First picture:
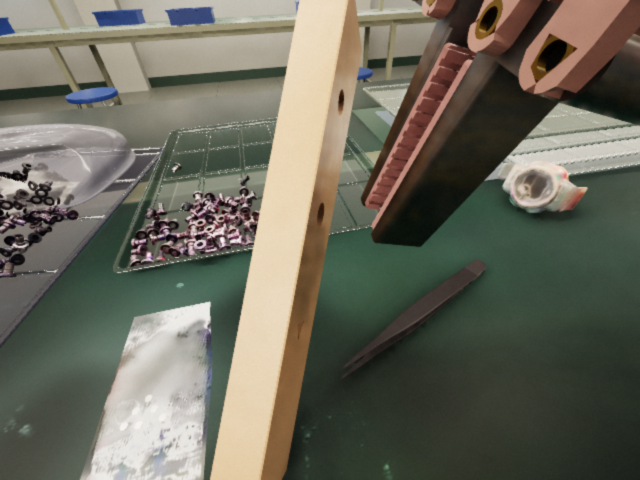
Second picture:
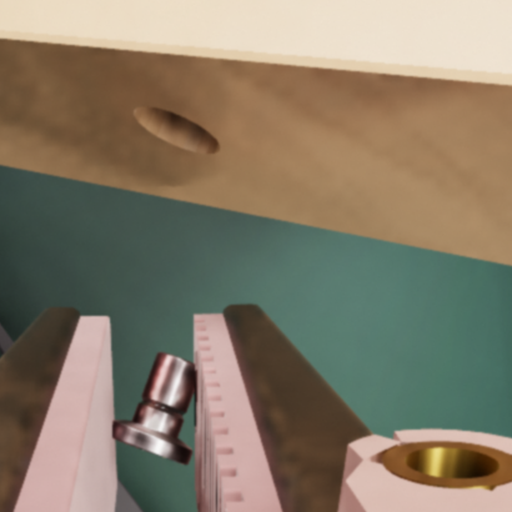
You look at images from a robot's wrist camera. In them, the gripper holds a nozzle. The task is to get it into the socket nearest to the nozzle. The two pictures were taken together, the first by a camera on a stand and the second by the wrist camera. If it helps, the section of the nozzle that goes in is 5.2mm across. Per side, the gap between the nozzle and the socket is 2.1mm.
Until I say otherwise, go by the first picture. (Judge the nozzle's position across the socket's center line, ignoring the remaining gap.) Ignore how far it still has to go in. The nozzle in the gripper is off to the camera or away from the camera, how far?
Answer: Away from the camera, 8.1 mm.

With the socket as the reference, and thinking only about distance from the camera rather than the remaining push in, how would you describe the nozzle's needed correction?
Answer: Closer to the camera

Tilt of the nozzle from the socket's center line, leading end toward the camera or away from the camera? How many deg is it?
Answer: 2° toward

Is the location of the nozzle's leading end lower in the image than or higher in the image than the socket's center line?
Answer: higher

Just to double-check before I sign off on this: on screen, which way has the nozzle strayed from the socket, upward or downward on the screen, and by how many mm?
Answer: Upward, 4.1 mm
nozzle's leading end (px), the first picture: (378, 212)
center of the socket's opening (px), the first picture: (320, 214)
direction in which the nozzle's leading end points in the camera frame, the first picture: [-0.96, -0.17, 0.21]
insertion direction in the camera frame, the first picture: [-0.96, -0.17, 0.24]
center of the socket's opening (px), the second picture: (177, 131)
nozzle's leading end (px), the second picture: (180, 359)
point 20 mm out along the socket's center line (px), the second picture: (105, 318)
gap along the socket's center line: 20.7 mm
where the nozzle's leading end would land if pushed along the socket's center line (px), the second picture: (253, 172)
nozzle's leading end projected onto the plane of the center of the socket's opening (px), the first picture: (327, 204)

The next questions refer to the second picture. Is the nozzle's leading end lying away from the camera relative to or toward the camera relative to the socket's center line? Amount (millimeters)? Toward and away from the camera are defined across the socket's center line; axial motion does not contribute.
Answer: 2.5 mm away

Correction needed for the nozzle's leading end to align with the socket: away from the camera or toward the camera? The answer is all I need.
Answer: toward

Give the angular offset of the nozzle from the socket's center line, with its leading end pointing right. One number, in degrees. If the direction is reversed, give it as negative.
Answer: -1
